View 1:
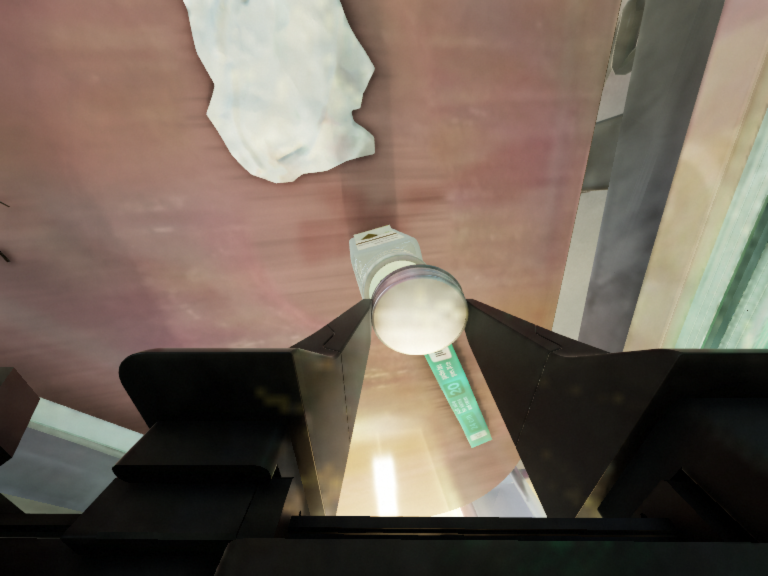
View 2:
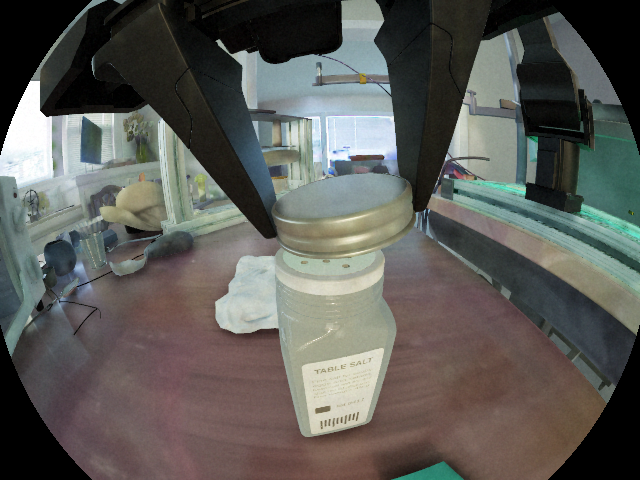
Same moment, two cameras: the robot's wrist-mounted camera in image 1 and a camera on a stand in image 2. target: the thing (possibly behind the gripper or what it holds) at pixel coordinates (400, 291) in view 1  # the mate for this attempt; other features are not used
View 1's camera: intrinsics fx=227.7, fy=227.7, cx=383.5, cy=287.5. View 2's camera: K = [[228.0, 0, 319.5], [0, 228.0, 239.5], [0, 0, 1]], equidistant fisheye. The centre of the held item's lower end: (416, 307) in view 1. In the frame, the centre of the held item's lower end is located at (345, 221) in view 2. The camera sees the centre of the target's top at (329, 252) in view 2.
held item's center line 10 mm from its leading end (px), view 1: (419, 319)
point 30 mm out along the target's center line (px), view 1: (417, 317)
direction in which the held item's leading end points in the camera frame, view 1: [0.02, -0.46, 0.89]
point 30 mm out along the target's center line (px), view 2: (327, 165)
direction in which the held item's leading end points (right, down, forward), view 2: [0.21, 0.86, 0.46]
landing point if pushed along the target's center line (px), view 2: (345, 256)
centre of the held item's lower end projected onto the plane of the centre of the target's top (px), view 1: (410, 297)
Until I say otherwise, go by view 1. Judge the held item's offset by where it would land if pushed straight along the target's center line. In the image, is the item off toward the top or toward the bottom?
Bottom
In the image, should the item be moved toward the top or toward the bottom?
Top
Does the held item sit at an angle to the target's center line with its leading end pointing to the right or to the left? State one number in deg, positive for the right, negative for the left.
+10
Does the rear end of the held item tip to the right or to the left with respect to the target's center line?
left
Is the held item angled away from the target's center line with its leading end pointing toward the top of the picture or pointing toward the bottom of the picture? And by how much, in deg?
8° up
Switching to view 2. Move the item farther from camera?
Yes
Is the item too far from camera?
No
